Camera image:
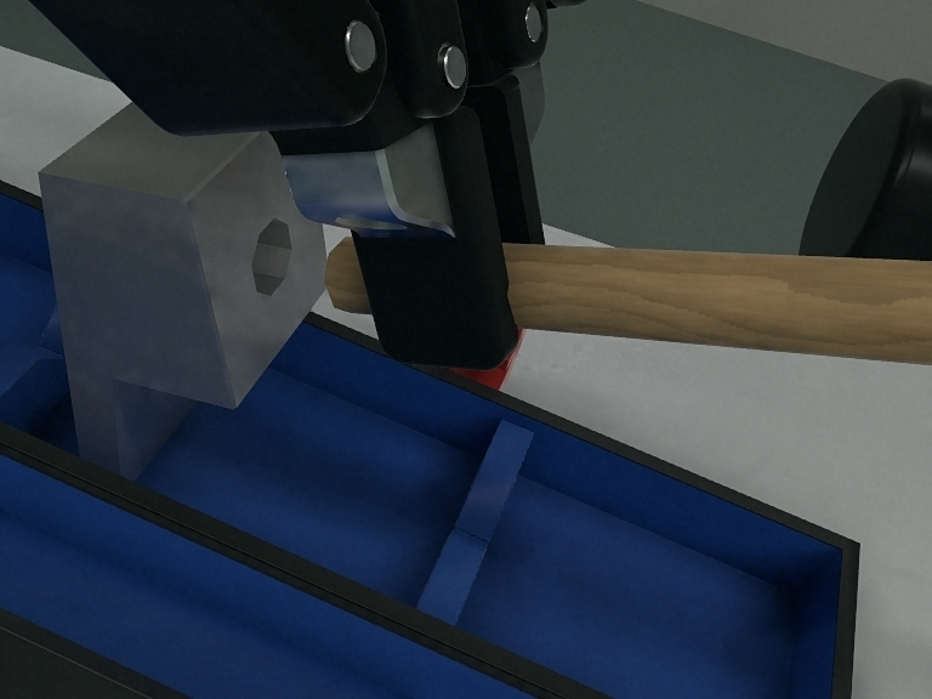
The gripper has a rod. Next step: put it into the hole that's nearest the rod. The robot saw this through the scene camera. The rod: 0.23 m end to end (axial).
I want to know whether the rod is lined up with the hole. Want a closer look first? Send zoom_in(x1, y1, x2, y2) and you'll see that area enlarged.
zoom_in(180, 140, 390, 350)
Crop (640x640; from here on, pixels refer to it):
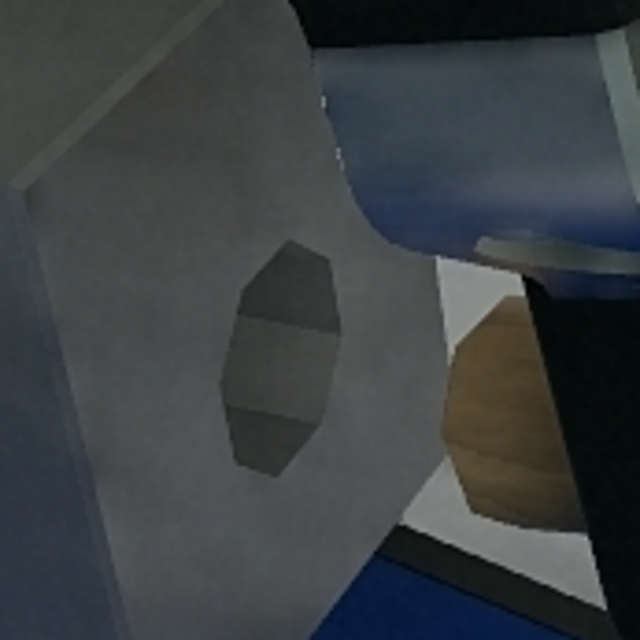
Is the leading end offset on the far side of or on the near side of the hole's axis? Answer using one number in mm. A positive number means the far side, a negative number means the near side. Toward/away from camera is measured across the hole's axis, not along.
-3.1
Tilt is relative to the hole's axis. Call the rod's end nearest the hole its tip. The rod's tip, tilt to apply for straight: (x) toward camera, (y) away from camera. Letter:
x
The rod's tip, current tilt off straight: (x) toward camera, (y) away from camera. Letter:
y
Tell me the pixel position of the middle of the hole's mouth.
(283, 359)
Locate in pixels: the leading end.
(503, 412)
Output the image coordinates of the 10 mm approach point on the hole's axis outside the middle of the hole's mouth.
(441, 392)
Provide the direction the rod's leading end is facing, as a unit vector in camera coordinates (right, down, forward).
[-0.87, -0.09, 0.48]
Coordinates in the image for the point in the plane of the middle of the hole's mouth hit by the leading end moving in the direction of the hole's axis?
(256, 361)
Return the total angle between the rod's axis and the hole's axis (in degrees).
14.9 degrees
